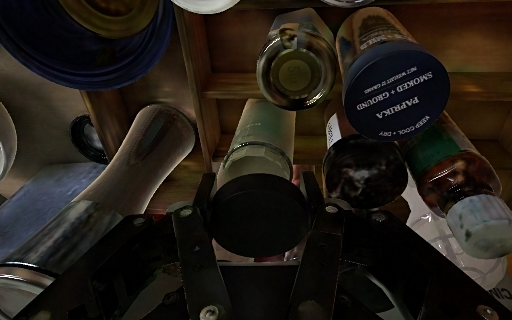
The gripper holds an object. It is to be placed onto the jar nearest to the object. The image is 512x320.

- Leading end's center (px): (258, 210)
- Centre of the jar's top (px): (255, 181)
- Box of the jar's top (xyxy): [223, 153, 289, 205]
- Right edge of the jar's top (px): (288, 187)
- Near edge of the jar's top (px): (260, 153)
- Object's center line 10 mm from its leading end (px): (259, 224)
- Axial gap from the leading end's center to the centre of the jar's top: 40 mm
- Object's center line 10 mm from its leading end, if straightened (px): (256, 224)
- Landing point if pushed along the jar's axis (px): (266, 165)

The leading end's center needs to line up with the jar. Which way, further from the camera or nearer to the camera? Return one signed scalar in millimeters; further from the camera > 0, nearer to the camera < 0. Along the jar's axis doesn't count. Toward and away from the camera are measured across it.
14

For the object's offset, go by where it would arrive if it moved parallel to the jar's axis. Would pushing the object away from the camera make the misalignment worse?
No

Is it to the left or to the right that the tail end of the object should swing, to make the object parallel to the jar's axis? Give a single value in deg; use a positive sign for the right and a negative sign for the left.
-8

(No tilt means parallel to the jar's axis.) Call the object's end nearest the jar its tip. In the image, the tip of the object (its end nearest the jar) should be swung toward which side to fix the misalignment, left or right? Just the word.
right
